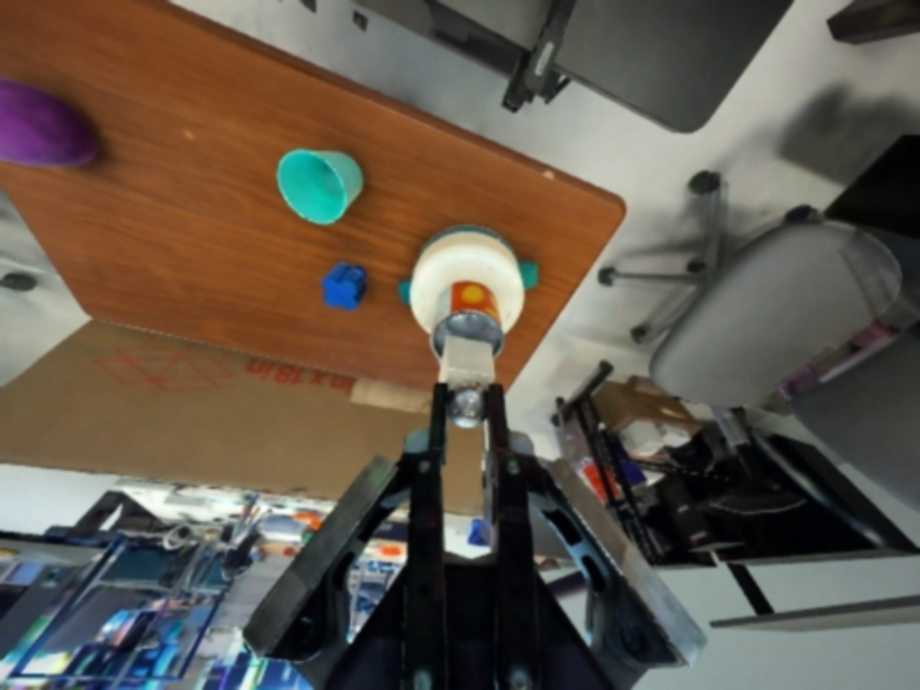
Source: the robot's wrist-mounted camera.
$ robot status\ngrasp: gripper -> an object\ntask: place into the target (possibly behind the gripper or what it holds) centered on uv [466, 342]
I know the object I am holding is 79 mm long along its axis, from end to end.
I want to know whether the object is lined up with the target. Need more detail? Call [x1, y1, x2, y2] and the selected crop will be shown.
[380, 260, 640, 520]
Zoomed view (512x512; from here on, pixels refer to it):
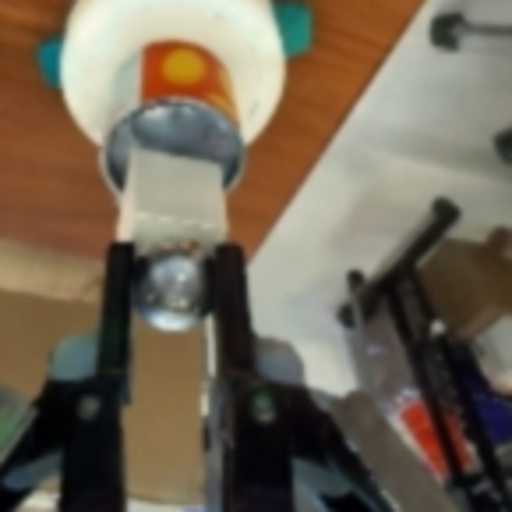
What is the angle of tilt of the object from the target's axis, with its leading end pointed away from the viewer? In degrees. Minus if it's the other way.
21
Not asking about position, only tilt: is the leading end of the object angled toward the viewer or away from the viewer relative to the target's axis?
Away
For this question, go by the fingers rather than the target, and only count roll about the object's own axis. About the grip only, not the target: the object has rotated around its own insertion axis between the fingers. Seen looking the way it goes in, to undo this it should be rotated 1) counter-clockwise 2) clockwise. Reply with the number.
1
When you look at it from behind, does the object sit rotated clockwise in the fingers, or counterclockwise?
clockwise
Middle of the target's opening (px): (172, 162)
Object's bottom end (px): (168, 195)
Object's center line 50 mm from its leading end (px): (172, 255)
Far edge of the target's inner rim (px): (173, 209)
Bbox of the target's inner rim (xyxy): [107, 107, 237, 209]
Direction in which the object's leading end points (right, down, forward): [-0.01, -0.33, 0.95]
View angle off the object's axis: 22 deg
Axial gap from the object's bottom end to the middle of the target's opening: 24.6 mm
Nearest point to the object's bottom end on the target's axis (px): (173, 200)
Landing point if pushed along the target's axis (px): (167, 157)
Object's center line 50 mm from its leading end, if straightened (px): (169, 298)
